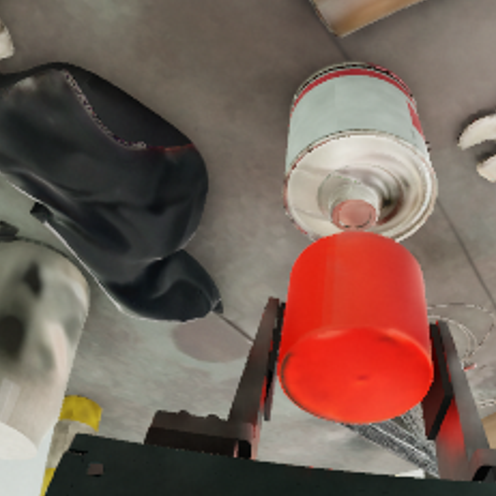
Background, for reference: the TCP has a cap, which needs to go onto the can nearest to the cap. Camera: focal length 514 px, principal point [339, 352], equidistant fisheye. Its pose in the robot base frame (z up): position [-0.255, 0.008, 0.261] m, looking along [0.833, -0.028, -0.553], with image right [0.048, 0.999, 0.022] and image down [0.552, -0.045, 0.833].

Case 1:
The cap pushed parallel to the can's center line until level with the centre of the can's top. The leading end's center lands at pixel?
[353, 236]
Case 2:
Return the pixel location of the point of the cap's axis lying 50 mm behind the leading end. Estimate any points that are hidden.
[354, 378]
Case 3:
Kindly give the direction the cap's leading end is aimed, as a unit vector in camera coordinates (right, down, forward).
[0.03, -0.74, 0.67]
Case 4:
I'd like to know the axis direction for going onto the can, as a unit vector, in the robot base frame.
[0.00, 0.00, -1.00]
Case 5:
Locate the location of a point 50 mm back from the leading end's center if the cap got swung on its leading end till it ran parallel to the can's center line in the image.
[362, 390]
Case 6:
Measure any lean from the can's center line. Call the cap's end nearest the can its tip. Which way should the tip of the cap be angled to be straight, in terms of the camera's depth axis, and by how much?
Toward the camera, 9°
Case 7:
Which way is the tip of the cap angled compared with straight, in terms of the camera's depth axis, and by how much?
Away from the camera, 9°
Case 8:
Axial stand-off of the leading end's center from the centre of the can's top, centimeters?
3.06 cm
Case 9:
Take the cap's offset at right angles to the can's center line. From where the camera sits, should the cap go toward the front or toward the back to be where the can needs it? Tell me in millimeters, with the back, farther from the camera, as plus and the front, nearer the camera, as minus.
-12.2 mm
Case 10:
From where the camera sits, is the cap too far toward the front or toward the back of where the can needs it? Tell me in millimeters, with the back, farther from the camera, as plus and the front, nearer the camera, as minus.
+12.2 mm
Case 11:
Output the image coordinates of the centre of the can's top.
[354, 216]
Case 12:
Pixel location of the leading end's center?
[356, 286]
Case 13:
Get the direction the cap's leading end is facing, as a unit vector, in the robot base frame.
[0.16, 0.05, -0.99]
